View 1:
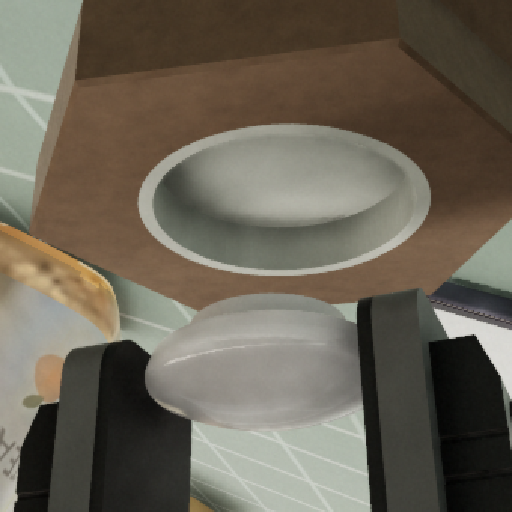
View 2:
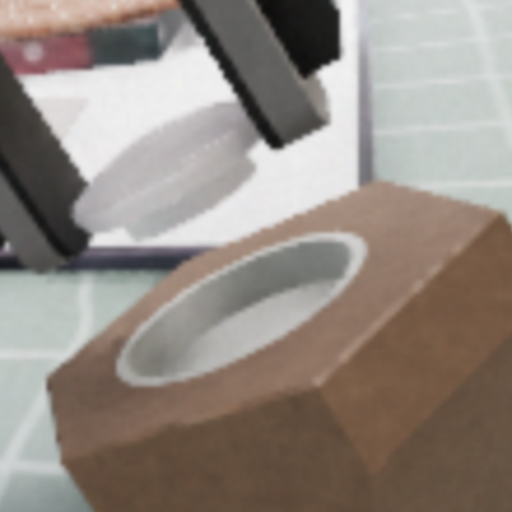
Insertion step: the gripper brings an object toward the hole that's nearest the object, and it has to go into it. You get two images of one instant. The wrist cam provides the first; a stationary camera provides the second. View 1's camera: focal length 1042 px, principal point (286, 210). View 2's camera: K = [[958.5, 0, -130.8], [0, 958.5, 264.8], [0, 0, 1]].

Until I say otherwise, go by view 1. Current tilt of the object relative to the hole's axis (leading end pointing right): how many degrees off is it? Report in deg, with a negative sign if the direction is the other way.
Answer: 0

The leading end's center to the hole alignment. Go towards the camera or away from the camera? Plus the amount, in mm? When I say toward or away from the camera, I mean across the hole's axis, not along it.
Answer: Towards, 2 mm

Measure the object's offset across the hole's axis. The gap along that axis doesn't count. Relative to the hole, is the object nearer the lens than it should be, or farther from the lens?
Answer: Farther
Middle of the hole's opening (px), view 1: (284, 209)
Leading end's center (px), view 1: (268, 327)
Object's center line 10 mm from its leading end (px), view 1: (270, 405)
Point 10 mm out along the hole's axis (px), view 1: (286, 278)
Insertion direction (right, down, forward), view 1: [-0.02, -0.86, 0.51]
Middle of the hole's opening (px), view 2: (232, 306)
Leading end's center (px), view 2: (192, 203)
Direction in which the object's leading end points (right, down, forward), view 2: [0.56, 0.83, 0.08]
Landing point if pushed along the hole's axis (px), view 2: (251, 296)
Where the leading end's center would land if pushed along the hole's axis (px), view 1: (266, 215)
